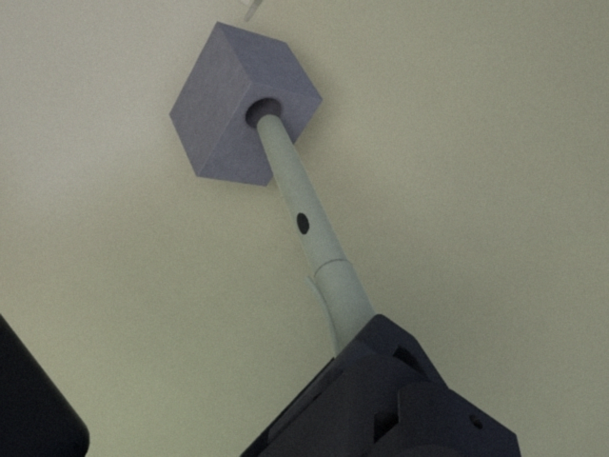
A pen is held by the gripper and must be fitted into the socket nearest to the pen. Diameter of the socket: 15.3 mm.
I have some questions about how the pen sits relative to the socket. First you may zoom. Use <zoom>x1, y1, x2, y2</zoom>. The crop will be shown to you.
<zoom>230, 90, 340, 200</zoom>
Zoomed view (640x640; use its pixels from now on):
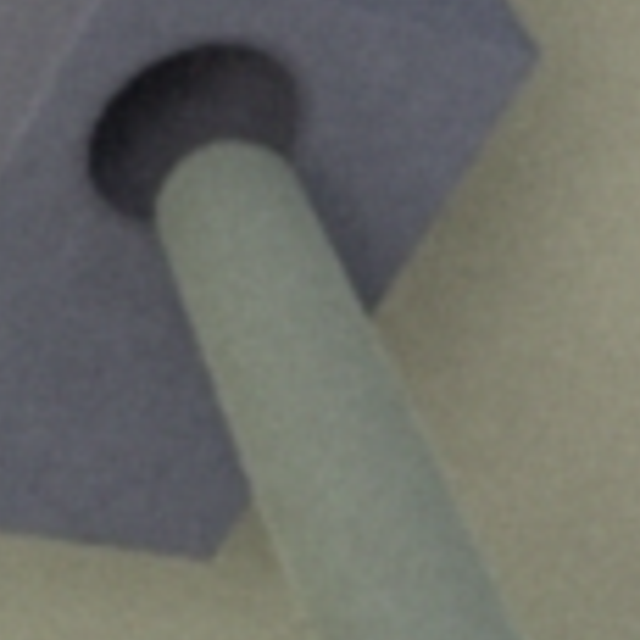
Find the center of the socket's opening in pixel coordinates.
(194, 134)
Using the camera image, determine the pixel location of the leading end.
(219, 188)
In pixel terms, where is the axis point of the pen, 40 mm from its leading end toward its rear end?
(377, 555)
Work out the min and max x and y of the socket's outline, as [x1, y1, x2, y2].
[87, 43, 299, 222]
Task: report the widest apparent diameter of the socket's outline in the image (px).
228 px
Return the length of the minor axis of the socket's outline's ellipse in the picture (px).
161 px
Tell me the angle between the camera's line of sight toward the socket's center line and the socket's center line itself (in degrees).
46°
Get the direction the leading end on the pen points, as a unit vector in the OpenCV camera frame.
[-0.28, -0.67, 0.69]
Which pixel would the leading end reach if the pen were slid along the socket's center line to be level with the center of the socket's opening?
(204, 160)
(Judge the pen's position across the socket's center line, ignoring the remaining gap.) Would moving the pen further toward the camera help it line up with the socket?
Yes
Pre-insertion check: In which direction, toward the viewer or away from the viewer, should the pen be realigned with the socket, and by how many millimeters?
Toward the viewer, 3 mm
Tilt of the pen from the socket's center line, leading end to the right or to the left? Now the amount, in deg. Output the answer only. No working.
Right, 4°
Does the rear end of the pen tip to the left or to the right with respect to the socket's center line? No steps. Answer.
Left
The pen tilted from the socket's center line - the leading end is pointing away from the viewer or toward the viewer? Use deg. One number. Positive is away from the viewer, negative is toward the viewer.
9
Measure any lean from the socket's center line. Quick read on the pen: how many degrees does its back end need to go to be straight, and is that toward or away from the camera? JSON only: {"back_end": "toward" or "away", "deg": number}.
{"back_end": "away", "deg": 9}
